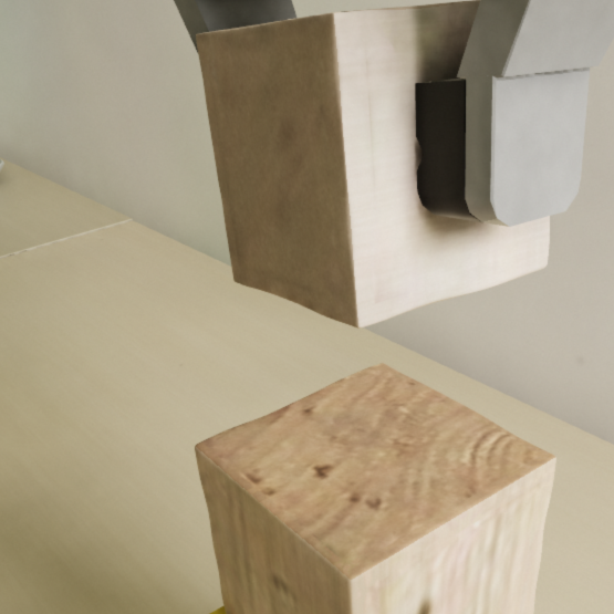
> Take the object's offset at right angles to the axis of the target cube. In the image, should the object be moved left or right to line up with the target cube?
Left
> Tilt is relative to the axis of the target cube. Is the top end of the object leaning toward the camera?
No
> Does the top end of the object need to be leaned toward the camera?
Yes
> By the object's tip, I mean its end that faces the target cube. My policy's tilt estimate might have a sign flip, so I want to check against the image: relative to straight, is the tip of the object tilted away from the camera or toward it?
The tip is tilted toward the camera.
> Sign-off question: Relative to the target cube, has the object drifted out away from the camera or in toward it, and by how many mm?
Out away from the camera, 10 mm
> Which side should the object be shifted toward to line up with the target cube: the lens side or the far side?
the lens side
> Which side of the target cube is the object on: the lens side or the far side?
the far side
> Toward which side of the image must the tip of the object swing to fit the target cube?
Left
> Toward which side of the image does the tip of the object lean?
Right
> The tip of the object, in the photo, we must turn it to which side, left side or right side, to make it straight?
left
